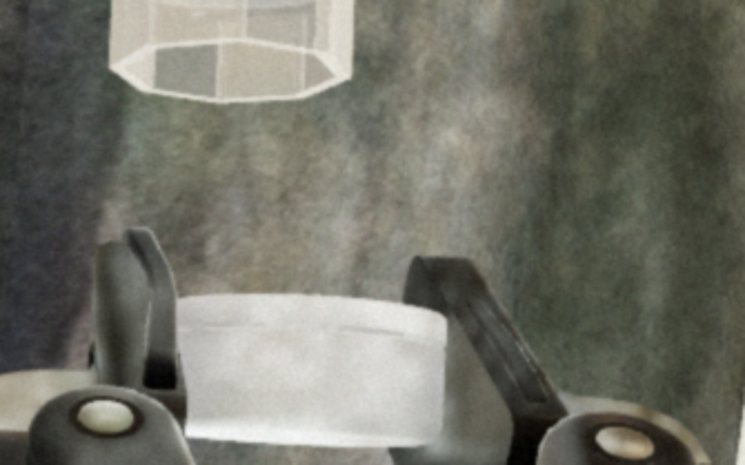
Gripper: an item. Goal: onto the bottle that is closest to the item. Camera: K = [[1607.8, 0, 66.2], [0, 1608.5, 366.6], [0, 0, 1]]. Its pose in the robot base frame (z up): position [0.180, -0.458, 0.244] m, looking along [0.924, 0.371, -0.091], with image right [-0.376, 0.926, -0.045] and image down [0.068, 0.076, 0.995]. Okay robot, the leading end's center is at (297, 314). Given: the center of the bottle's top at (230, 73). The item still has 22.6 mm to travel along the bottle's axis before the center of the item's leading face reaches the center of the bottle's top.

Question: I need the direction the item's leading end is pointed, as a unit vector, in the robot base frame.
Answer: [-0.01, 0.01, -1.00]
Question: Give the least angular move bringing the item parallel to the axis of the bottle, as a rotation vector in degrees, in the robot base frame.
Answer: [-1, 0, 0]
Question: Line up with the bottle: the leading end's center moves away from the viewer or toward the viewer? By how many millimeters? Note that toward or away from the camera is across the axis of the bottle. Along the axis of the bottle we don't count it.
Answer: 5.4 mm toward
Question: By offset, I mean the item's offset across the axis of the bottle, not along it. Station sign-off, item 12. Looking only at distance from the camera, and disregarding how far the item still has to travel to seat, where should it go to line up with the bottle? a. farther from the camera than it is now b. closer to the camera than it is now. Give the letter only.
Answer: b
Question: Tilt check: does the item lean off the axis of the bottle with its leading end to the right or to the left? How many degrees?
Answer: 1 degree right
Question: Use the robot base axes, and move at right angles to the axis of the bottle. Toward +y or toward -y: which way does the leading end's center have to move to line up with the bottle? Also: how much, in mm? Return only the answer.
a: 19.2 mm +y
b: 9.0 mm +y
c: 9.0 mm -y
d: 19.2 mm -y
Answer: c
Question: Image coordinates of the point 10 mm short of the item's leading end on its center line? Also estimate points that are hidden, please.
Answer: (293, 415)
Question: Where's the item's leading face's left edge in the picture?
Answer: (152, 308)
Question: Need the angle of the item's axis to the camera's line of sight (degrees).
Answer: 83
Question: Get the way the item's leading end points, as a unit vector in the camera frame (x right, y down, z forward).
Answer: [0.06, -0.99, 0.09]
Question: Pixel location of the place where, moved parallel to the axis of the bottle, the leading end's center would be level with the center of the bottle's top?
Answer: (304, 89)
